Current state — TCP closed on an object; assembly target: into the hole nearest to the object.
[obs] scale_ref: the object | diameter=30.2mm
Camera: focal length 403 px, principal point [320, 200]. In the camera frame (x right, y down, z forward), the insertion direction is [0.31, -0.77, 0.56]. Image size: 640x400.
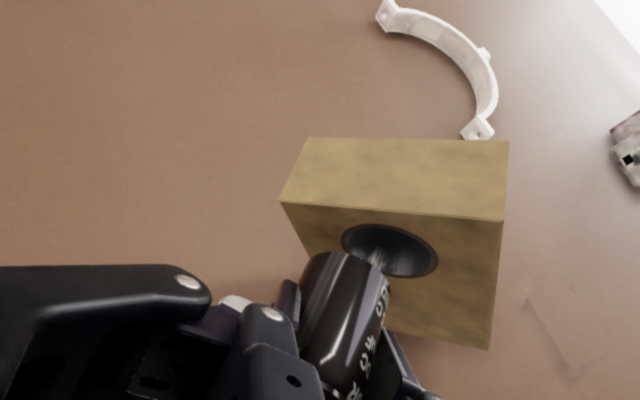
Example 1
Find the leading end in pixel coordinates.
[347, 280]
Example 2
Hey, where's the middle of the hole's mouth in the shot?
[387, 253]
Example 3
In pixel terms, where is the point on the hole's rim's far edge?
[381, 271]
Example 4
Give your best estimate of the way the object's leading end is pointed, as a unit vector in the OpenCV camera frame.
[0.34, -0.63, 0.70]
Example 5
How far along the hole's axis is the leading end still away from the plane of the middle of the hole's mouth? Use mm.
15.0 mm
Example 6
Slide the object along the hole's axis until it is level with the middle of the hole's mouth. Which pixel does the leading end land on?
[358, 244]
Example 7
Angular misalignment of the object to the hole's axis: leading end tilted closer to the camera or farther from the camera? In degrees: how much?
11.2 deg farther
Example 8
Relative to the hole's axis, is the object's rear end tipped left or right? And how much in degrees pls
2.4 deg left
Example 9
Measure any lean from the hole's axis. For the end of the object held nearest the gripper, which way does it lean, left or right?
left
